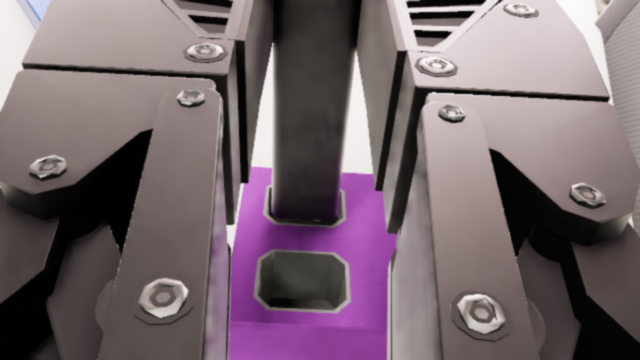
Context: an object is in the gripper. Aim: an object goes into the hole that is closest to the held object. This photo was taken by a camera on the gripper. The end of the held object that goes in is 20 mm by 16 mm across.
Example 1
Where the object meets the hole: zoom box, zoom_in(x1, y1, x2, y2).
zoom_in(150, 10, 450, 310)
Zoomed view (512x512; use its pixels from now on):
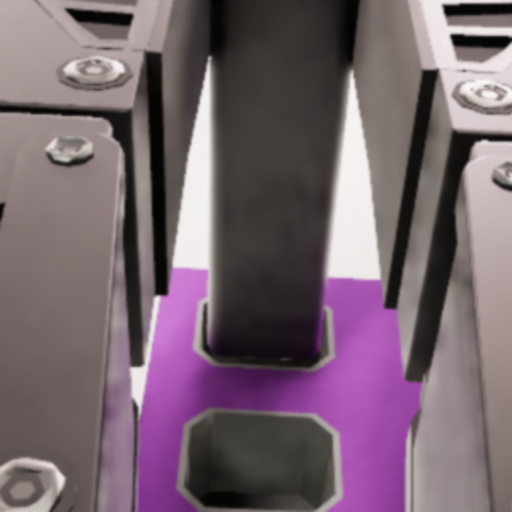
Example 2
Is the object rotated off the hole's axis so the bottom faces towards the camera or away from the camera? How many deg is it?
0 deg
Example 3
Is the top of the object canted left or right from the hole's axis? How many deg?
left, 1 deg
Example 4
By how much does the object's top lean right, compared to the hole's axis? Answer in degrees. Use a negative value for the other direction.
-1
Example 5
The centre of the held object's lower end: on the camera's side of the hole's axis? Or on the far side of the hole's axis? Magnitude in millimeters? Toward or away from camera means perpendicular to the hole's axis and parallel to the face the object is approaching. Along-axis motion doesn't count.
camera's side, 4.7 mm
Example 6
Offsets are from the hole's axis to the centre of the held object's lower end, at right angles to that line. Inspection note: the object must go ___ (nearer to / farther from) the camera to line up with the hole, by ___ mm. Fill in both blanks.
Farther from, 4.7 mm
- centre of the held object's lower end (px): [263, 339]
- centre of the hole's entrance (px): [264, 328]
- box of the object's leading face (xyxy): [215, 314, 310, 366]
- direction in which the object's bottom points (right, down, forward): [-0.06, 0.78, 0.63]
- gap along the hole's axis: 1.5 mm
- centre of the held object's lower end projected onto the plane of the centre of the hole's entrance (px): [263, 345]
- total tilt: 1 deg
